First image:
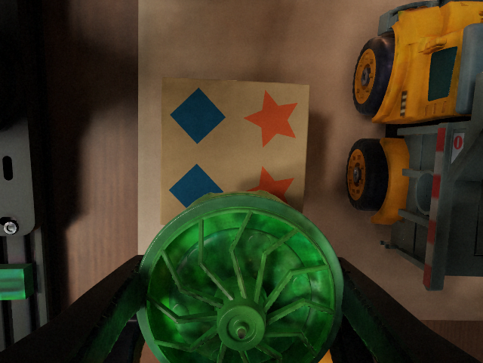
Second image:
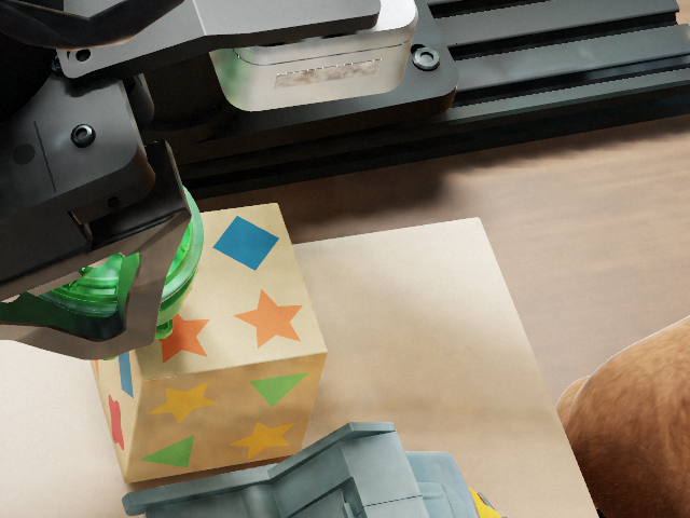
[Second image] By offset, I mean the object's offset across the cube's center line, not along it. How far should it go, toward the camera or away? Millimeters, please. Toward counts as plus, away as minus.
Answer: -14.9 mm

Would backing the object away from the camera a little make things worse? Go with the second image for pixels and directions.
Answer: No

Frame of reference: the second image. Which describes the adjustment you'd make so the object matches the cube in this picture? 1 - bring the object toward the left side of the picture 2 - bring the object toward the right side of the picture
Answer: 2
